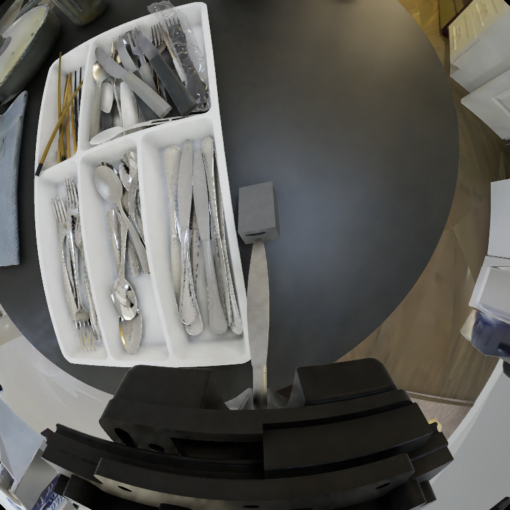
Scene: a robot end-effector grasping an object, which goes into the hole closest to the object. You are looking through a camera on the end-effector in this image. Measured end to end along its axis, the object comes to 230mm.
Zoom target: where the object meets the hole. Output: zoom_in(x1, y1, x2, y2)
zoom_in(200, 220, 300, 320)
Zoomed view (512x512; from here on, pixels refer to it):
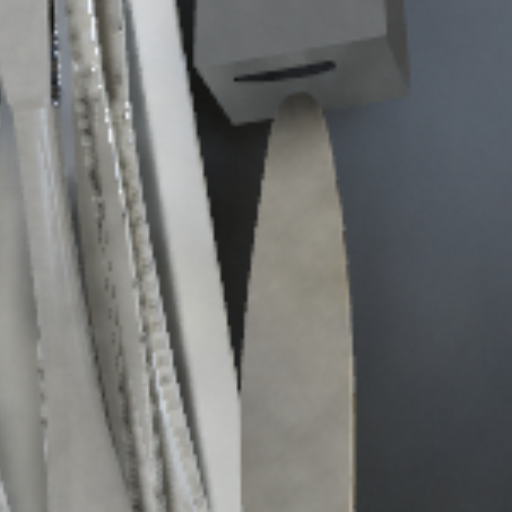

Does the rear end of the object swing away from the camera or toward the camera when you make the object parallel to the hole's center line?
away

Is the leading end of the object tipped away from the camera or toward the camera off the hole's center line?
away

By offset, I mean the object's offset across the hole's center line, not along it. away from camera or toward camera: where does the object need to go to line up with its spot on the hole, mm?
toward camera, 3 mm

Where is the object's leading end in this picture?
[297, 93]

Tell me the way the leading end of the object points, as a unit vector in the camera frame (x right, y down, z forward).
[-0.01, -0.81, 0.58]
